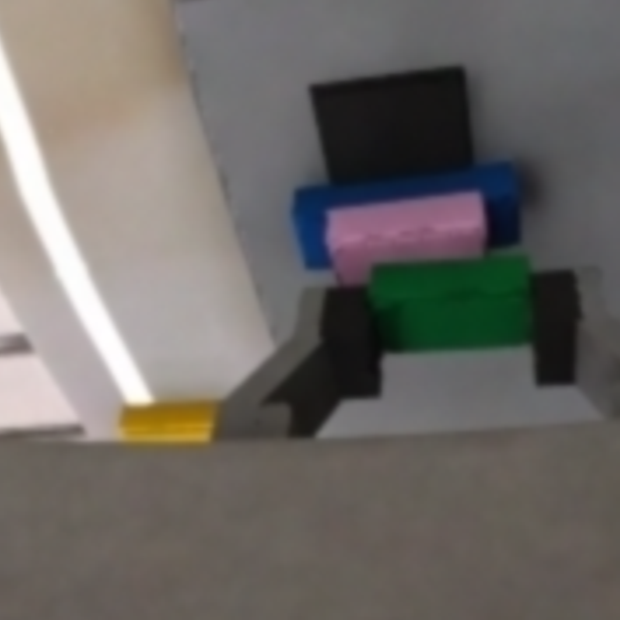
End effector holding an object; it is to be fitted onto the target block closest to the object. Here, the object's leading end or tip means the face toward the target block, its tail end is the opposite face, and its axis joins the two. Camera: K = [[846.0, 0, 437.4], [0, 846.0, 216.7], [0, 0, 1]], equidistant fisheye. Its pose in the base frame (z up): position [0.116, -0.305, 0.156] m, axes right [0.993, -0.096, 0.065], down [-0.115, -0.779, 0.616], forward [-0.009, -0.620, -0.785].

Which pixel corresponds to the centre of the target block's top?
[411, 265]

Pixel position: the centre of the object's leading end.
[452, 288]

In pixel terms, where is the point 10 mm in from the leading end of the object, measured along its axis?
[453, 322]

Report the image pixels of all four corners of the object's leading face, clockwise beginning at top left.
[371, 263], [529, 254], [529, 311], [380, 319]

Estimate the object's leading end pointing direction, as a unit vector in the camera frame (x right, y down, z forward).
[0.00, -0.61, 0.80]

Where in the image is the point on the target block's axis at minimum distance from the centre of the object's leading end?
[411, 270]

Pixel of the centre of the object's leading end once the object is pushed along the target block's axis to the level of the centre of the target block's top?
[451, 283]

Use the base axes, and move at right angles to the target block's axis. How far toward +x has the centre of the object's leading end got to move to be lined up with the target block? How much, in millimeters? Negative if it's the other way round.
-8

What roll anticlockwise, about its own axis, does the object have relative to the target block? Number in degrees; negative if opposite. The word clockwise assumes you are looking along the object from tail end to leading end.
-2

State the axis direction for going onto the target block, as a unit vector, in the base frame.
[0.00, 0.00, -1.00]

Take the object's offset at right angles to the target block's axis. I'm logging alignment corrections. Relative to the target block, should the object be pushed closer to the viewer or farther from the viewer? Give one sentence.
It should be pushed closer to the viewer.

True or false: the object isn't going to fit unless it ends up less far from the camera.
True

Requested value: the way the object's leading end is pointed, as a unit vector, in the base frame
[0.06, -0.02, -1.00]

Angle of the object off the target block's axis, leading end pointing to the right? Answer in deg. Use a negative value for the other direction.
+4

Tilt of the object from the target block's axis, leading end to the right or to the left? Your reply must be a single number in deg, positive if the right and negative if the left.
+4

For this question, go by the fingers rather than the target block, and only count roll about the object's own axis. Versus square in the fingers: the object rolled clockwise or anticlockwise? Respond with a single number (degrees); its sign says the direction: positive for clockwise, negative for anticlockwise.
+2

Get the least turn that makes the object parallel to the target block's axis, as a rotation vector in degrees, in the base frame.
[1, 4, 0]

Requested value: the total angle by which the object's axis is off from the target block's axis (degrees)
4°
